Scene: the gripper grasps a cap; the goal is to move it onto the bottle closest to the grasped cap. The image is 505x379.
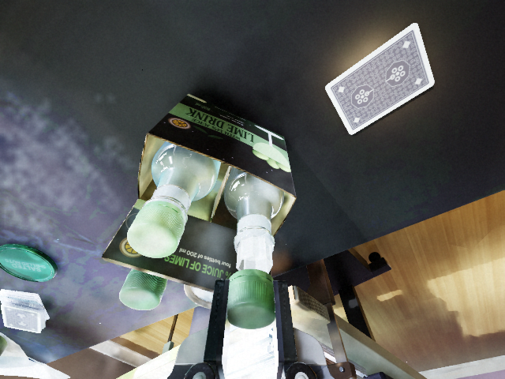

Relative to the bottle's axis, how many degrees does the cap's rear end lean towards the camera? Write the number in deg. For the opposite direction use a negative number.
0
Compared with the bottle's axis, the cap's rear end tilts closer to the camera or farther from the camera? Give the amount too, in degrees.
0°
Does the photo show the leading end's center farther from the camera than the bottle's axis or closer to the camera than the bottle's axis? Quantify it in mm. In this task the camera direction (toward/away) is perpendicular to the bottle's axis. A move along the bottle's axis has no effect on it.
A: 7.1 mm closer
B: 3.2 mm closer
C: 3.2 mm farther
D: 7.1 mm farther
C
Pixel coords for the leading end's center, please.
[251, 283]
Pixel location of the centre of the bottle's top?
[254, 266]
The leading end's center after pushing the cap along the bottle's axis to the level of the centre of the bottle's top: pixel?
[251, 270]
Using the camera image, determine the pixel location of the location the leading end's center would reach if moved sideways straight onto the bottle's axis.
[254, 279]
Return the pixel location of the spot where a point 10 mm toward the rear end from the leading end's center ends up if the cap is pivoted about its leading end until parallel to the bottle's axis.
[251, 300]
